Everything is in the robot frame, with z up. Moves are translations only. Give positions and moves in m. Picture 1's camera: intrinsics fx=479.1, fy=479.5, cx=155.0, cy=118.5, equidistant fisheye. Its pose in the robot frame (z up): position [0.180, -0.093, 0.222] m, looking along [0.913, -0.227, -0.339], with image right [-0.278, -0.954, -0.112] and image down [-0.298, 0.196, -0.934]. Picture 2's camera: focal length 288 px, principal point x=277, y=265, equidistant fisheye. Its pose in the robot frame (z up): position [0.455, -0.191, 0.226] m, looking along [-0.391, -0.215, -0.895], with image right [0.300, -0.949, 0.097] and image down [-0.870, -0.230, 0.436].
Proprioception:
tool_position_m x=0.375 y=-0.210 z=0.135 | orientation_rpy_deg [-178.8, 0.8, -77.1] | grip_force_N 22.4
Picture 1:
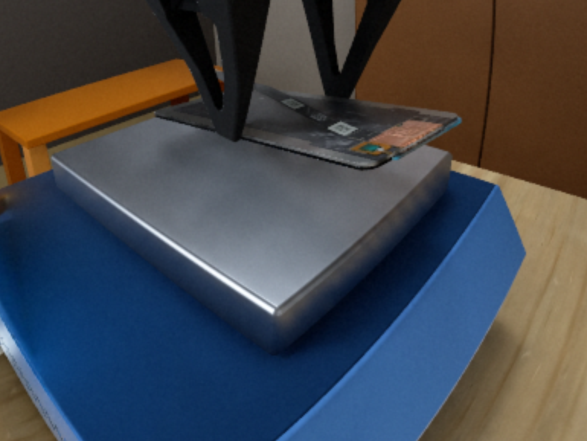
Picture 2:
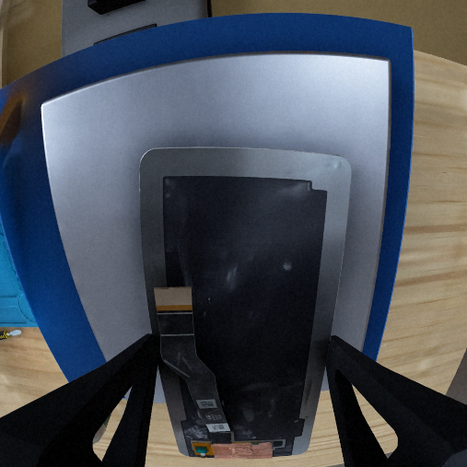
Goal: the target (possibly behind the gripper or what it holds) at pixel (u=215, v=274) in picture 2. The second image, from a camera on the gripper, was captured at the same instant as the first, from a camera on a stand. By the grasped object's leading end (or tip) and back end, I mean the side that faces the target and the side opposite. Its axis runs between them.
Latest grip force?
22.4 N

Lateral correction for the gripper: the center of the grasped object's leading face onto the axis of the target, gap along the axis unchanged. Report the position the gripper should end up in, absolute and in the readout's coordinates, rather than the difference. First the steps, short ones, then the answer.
Now at x=0.375 y=-0.210 z=0.135
Move by x=0.019 y=0.017 z=0.000
x: 0.375 + 0.019 = 0.394
y: -0.210 + 0.017 = -0.193
z: 0.135 + 0.000 = 0.135
Answer: x=0.394 y=-0.193 z=0.135

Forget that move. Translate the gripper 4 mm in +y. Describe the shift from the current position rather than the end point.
x=0.000 y=0.004 z=0.000
